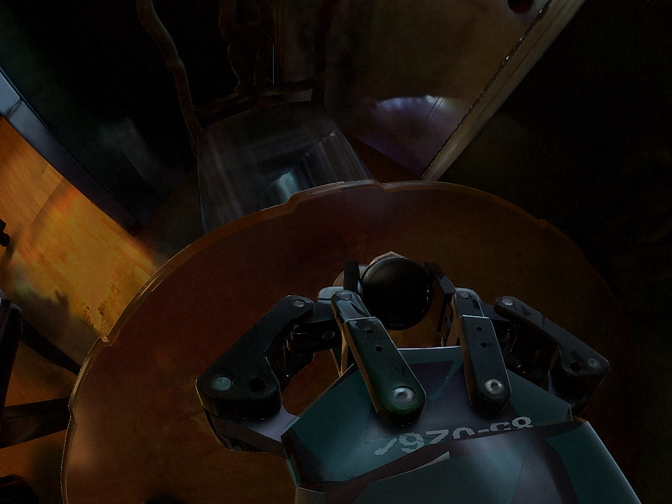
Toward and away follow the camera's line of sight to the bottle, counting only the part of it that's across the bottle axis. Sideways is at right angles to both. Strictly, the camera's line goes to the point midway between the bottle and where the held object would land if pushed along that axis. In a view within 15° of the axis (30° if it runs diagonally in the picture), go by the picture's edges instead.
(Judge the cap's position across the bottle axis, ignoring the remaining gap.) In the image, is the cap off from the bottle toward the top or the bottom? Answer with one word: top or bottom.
bottom
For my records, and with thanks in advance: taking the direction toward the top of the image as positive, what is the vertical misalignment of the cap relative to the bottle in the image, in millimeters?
-7.8 mm
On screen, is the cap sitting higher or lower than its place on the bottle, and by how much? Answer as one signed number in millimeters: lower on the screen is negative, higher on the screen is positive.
-7.8 mm
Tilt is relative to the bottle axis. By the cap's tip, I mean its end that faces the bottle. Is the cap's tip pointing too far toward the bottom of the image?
No
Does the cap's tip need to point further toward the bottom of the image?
Yes
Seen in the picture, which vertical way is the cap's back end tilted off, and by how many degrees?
Down, 9°
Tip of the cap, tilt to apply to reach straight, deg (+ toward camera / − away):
14°
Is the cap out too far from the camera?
No
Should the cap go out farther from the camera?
Yes
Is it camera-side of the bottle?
Yes.
